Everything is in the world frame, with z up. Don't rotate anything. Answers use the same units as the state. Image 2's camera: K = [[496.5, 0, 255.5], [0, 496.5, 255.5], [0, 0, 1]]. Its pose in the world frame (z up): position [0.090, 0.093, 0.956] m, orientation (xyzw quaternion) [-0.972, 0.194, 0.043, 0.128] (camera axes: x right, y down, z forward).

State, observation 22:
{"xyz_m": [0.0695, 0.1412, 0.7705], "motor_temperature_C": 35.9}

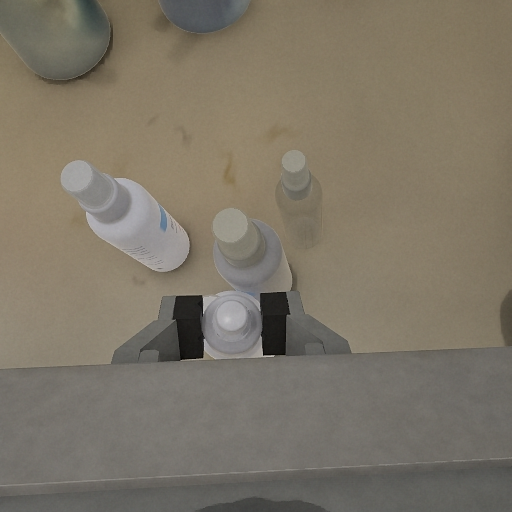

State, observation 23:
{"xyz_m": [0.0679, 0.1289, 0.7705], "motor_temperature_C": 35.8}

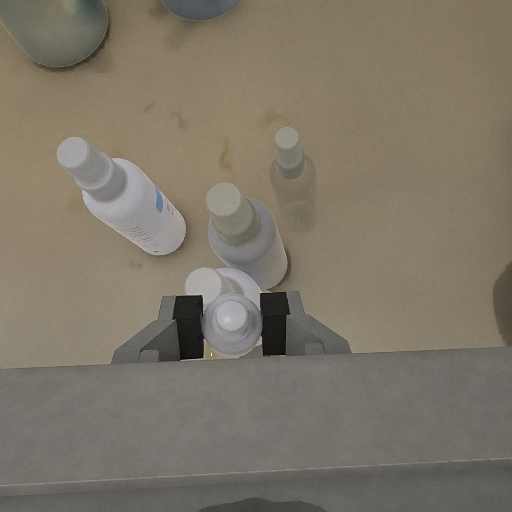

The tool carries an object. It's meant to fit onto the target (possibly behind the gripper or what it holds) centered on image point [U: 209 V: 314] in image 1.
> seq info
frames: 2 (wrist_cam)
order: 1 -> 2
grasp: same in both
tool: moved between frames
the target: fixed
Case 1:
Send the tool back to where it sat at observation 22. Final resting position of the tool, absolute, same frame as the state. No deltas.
[0.0695, 0.1412, 0.7705]
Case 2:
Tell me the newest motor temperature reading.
35.8 C
